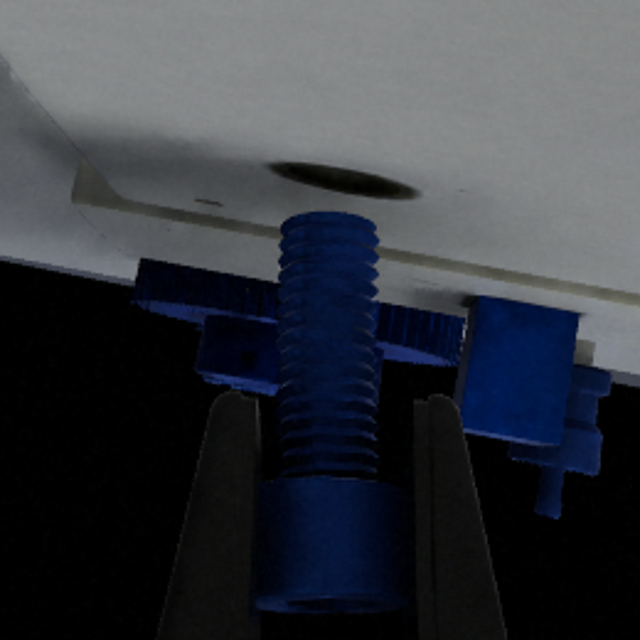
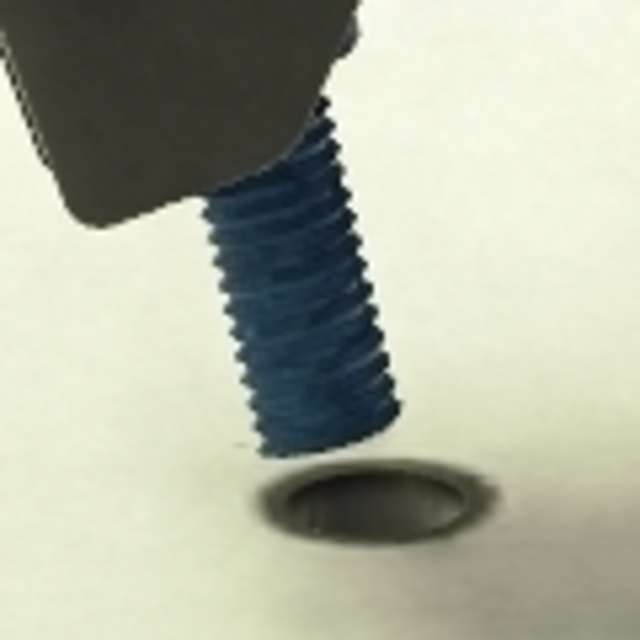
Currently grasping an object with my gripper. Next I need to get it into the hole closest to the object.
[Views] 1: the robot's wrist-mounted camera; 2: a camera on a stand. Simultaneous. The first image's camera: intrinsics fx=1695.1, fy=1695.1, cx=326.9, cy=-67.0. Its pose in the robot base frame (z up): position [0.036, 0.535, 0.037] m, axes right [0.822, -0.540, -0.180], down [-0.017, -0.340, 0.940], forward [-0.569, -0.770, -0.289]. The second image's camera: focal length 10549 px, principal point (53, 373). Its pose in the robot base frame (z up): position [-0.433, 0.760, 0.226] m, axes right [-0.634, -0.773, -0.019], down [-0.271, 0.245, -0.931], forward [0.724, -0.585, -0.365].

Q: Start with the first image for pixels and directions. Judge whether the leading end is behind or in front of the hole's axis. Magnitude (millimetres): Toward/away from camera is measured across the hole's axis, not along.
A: 2.4 mm in front
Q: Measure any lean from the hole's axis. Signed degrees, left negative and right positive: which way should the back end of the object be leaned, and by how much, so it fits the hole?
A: -10°
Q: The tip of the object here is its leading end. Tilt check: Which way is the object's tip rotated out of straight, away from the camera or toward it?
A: The tip is rotated 11° away from the camera.
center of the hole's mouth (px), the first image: (344, 181)
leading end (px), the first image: (329, 226)
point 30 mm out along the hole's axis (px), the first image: (273, 569)
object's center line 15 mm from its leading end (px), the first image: (330, 419)
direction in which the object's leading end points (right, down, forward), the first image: [0.00, -0.88, 0.47]
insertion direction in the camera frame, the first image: [0.18, -0.94, 0.29]
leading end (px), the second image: (331, 435)
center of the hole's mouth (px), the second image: (376, 502)
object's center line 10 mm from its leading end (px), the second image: (290, 254)
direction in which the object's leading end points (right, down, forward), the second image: [0.22, 0.95, 0.20]
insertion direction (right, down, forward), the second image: [0.02, 0.93, 0.36]
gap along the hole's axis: 4.1 mm
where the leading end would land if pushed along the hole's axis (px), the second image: (332, 508)
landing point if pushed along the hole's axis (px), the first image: (338, 175)
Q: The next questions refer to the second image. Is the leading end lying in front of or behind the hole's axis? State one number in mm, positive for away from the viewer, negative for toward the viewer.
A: -0.8
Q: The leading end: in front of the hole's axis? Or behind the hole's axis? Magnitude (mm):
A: 0.8 mm in front
